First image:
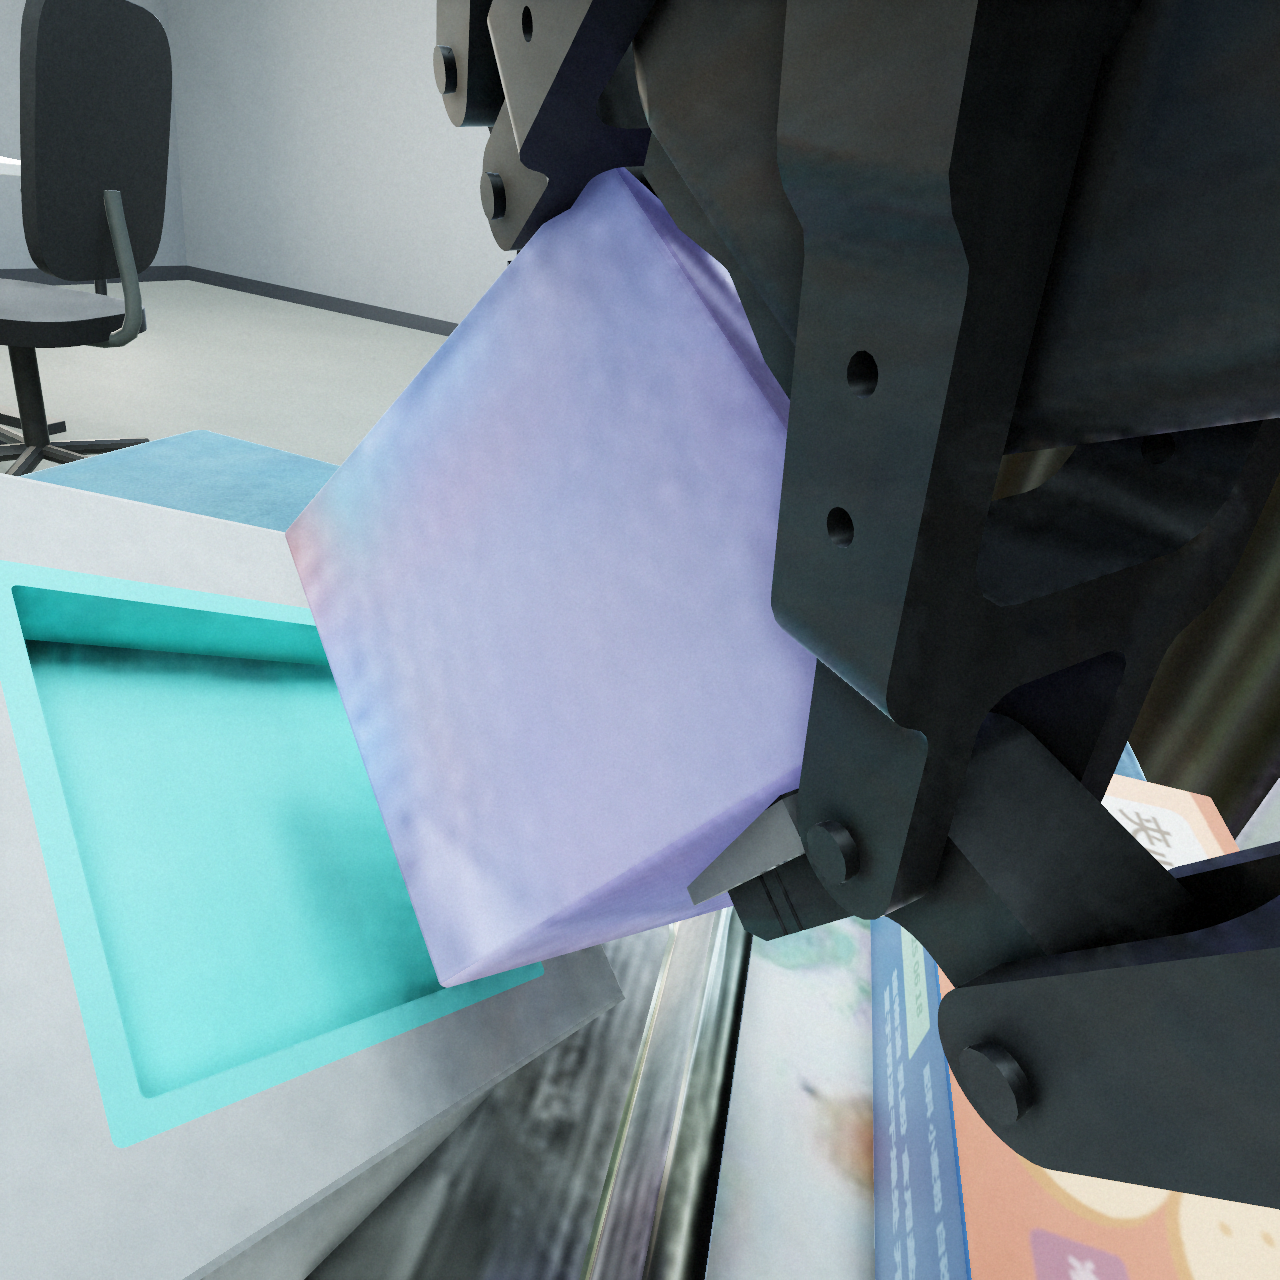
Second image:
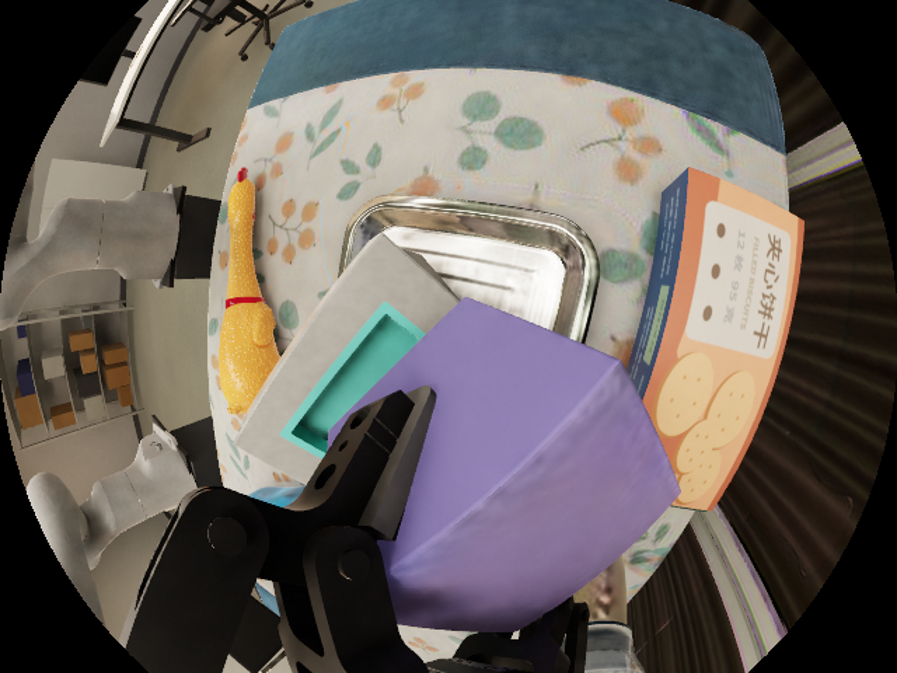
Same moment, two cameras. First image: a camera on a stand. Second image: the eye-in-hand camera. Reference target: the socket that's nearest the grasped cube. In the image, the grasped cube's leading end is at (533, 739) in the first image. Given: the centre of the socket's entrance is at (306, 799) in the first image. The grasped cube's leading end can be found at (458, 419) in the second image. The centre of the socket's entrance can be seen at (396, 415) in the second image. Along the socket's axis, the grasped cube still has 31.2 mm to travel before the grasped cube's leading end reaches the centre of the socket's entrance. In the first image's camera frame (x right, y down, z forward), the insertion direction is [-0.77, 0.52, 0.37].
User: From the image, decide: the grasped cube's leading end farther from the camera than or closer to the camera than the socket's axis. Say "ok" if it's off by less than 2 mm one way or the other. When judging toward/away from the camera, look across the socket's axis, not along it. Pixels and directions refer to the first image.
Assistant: Farther

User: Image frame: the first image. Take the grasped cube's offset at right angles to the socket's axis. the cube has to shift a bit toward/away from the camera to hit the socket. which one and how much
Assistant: toward, 15.8 mm

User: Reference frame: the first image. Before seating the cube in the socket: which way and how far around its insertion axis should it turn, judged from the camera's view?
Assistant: counterclockwise 4°

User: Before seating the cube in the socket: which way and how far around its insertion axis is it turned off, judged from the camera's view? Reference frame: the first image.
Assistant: clockwise 4°

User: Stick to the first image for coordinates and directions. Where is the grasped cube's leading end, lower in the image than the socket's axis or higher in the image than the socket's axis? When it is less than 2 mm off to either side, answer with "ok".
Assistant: Lower

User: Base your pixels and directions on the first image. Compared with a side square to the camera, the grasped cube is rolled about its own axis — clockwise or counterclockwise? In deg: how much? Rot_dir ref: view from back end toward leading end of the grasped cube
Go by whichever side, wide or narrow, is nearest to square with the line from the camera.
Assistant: Clockwise, 23°

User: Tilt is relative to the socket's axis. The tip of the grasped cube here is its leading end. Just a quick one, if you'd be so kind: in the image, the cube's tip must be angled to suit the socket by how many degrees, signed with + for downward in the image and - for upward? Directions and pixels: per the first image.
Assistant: -4°

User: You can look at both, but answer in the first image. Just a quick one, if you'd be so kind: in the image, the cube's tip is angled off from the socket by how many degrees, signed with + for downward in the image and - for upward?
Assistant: +4°

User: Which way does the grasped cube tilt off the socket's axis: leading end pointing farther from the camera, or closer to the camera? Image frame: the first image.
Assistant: Farther

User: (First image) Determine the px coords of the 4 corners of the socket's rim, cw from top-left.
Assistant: (9, 585), (388, 625), (524, 957), (150, 1131)

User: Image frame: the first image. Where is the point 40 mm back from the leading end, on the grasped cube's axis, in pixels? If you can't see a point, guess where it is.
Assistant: (713, 598)

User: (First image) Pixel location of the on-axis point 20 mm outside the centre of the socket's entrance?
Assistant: (388, 740)

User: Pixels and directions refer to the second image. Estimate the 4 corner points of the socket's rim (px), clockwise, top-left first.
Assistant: (380, 309), (490, 394), (410, 494), (290, 433)

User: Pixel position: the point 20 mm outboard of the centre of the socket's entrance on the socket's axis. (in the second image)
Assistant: (407, 436)

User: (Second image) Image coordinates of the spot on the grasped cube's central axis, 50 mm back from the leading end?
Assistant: (519, 507)

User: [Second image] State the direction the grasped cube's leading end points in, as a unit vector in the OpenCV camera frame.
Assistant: [-0.30, -0.25, 0.92]

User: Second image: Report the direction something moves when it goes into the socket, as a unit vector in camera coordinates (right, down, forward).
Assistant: [-0.38, -0.20, 0.90]

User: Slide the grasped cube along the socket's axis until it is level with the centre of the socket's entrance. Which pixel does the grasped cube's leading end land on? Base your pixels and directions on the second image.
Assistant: (431, 391)

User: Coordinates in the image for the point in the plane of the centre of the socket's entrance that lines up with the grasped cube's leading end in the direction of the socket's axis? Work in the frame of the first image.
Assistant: (407, 823)
